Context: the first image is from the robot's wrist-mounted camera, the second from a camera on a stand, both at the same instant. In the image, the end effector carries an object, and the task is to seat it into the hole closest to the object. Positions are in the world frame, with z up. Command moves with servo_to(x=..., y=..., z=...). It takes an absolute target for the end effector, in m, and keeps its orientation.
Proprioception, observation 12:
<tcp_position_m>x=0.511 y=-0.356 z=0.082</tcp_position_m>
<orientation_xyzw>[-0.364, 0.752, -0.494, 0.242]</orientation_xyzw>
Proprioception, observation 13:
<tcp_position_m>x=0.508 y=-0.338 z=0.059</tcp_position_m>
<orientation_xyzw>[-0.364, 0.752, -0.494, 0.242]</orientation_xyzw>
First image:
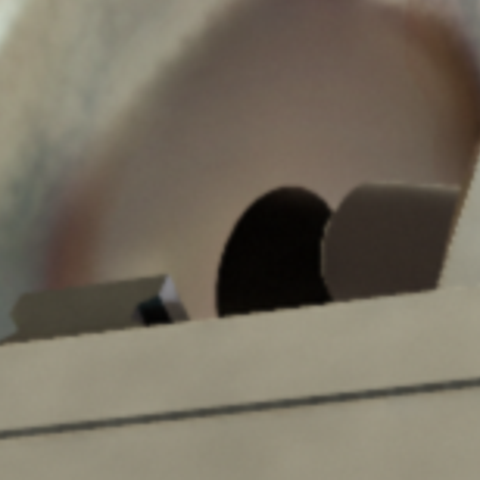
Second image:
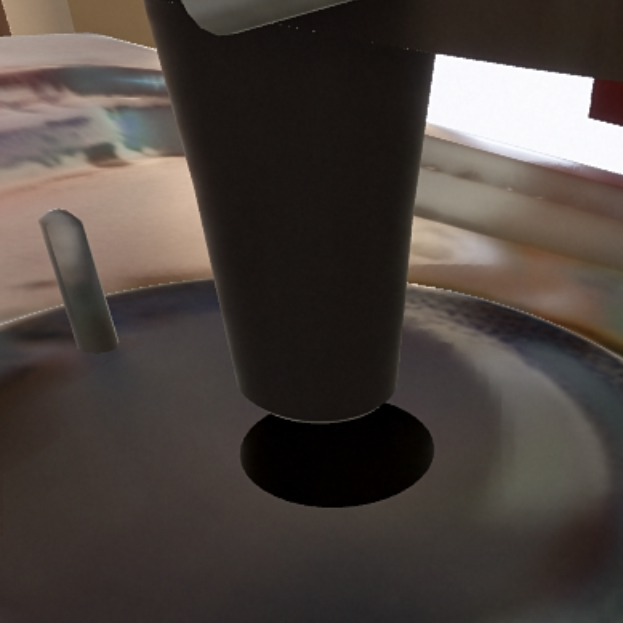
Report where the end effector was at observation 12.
x=0.511 y=-0.356 z=0.082
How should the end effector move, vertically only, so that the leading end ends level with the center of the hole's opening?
servo_to(x=0.508, y=-0.338, z=0.047)
